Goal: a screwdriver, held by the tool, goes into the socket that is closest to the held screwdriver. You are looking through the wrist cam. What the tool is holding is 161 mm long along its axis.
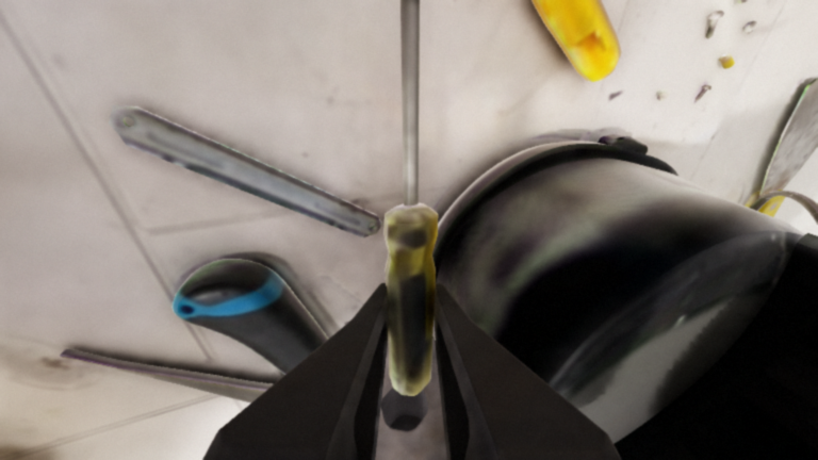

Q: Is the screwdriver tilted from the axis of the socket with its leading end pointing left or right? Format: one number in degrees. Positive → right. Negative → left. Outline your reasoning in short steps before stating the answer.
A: Leading end at (410, 384)
50 mm back along its center line: (409, 298)
If it were straight, that would be at (408, 310)
The difference has a component of 2.6 px right
At about 2.5 px/mm, that's 2.6 / 2.5 = 1.0 mm
Its rear end leans asin(1.0 / 50) = 1° that way, so its leading end points left
Answer: -1
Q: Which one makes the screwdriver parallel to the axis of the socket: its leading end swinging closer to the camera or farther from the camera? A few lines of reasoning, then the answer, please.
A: Leading end at (410, 384)
50 mm back along its center line: (409, 298)
If it were straight, that would be at (408, 310)
The difference has a component of 12.9 px farther from the camera
At about 1.85 px/mm, that's 12.9 / 1.85 = 7.0 mm
Its rear end leans asin(7.0 / 50) = 8° that way, so its leading end points closer to the camera
Answer: Farther
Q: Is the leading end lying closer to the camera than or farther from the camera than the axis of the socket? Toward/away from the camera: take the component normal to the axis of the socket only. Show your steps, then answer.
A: Leading end at (410, 384), socket at (404, 404)
Gap along the axis ≈ 13.0 mm
Pushed straight in, it lands at (410, 399)
Its miss has a component of 5.2 px farther from the camera
Scale that way ≈ 2.08 px/mm
Offset = 5.2 / 2.08 = 2.5 mm
Answer: Farther
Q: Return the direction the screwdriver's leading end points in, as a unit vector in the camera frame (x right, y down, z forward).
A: [0.00, 0.92, 0.38]
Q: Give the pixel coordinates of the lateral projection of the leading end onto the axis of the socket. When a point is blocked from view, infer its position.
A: (404, 390)
